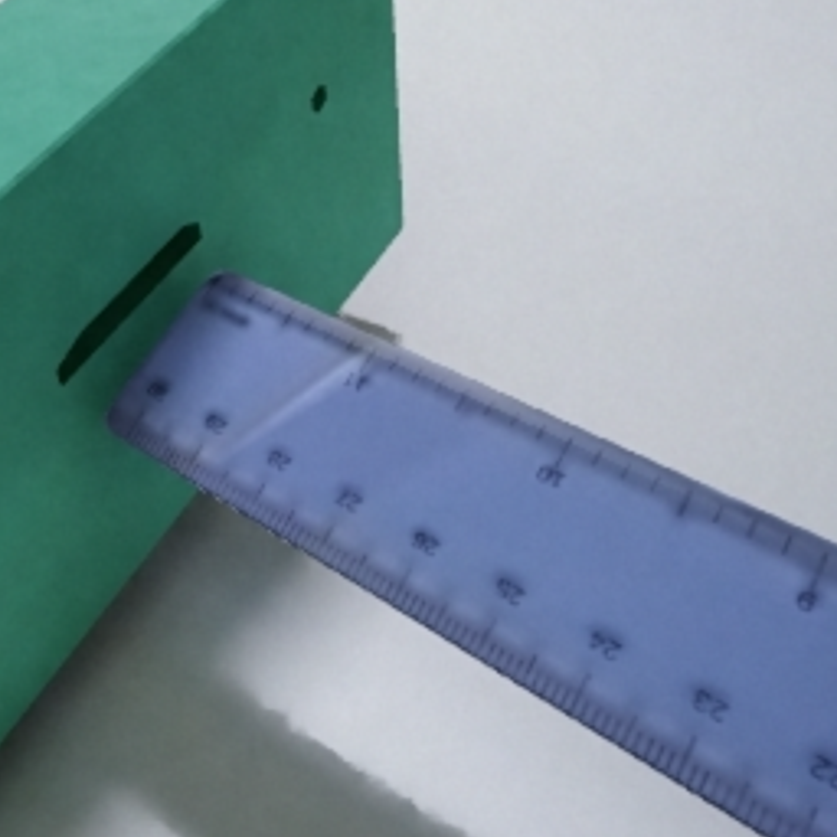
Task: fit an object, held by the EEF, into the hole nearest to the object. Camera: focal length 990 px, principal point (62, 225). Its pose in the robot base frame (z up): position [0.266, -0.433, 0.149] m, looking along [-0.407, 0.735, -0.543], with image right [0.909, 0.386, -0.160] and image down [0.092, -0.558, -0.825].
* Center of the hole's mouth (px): (132, 295)
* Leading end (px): (156, 342)
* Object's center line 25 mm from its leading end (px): (301, 419)
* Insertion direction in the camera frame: [-0.73, -0.27, 0.63]
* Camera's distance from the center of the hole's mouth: 14.5 cm
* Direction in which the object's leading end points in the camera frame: [-0.73, -0.35, 0.59]
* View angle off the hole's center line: 56°
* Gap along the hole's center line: 2.1 mm
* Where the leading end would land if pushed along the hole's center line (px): (145, 337)
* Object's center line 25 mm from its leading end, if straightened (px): (303, 406)

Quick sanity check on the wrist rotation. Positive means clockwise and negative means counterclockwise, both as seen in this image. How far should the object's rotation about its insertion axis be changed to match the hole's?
14°

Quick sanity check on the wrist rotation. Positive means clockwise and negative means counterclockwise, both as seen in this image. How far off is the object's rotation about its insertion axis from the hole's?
-14°

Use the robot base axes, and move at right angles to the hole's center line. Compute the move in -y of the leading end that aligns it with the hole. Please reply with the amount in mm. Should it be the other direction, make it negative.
1.3

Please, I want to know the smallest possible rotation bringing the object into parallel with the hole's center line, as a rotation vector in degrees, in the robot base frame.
[-2, -4, 1]

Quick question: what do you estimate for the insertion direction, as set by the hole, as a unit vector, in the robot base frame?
[-0.94, 0.33, 0.00]

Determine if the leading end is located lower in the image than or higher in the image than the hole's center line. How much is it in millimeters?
Lower, 5.0 mm

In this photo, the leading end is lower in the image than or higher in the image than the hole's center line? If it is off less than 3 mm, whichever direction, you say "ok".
Lower

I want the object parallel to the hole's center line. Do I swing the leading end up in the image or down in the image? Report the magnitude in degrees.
Down, 4°

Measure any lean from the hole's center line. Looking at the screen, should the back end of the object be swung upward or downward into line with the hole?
upward

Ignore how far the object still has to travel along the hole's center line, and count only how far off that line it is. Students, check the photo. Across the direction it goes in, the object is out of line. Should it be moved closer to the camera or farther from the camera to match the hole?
Closer

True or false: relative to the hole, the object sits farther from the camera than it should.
True

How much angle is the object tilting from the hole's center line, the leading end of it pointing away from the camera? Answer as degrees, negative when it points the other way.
-3
